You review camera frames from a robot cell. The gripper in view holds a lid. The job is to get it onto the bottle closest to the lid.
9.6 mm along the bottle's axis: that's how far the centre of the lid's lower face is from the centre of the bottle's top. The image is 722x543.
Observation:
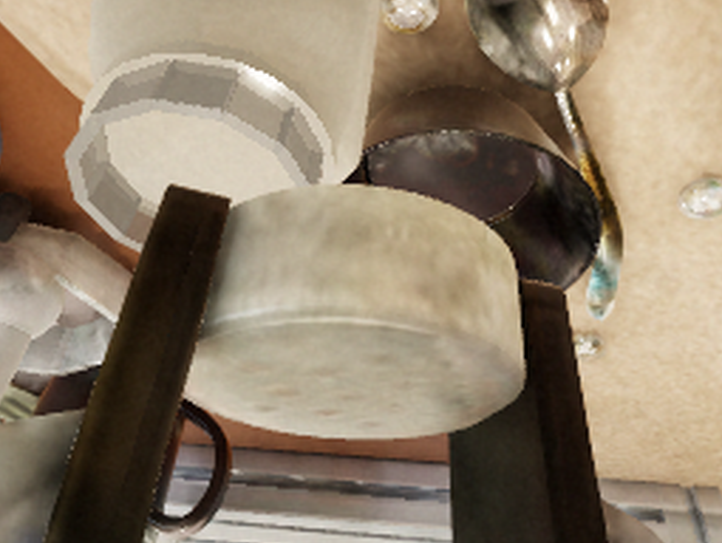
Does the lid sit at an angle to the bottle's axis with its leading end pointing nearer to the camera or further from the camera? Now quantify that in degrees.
Nearer, 9°
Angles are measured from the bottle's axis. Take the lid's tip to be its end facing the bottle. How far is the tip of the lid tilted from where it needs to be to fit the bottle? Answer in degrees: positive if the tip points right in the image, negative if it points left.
-3°
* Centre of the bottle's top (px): [192, 198]
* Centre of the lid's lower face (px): [355, 269]
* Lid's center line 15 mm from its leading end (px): [345, 386]
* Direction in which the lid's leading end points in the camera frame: [0.04, -0.77, 0.63]
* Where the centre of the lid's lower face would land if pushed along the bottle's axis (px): [362, 214]
